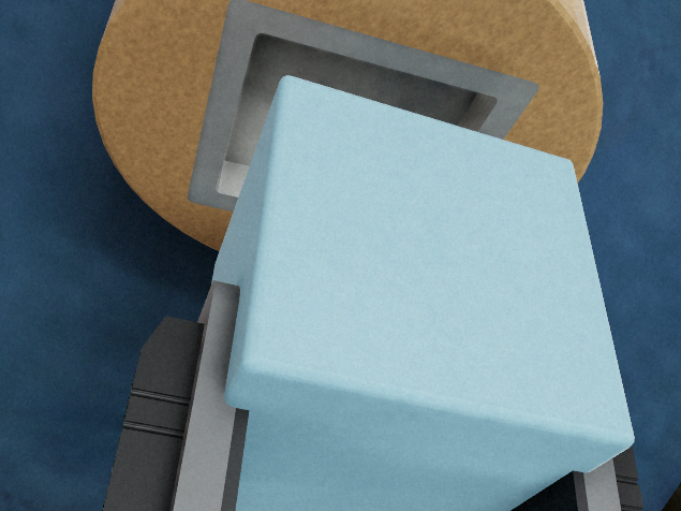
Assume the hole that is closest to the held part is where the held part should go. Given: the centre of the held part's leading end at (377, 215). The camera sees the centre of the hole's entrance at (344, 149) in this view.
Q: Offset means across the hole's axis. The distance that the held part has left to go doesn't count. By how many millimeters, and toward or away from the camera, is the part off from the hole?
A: 17.0 mm toward the camera.
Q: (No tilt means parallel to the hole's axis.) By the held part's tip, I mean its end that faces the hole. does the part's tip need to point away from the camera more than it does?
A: no
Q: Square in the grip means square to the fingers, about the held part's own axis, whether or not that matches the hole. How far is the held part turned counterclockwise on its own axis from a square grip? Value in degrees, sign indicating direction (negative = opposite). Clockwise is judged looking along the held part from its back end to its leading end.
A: 0
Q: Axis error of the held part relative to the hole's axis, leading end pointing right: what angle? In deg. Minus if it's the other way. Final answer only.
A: -1
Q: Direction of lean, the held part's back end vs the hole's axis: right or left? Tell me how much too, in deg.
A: 1° right
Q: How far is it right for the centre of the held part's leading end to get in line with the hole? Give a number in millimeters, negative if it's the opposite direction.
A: -7.3
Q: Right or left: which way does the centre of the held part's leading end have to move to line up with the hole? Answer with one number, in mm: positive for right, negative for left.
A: -7.3
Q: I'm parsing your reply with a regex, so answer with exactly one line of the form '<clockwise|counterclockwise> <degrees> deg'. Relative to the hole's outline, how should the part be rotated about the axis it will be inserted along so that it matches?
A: counterclockwise 2 deg
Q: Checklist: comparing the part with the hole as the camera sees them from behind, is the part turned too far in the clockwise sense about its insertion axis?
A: Yes
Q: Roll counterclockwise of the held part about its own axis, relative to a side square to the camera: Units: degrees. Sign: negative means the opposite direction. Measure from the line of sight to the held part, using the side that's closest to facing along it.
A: -21
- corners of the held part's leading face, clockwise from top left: (282, 69), (575, 158), (443, 315), (214, 262)
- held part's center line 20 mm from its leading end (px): (377, 306)
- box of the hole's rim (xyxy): [214, 31, 499, 235]
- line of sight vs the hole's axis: 47°
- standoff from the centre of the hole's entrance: 31.4 mm
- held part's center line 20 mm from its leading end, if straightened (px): (375, 310)
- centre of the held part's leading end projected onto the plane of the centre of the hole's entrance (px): (381, 94)
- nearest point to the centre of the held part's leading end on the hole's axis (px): (337, 265)
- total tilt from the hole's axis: 4°
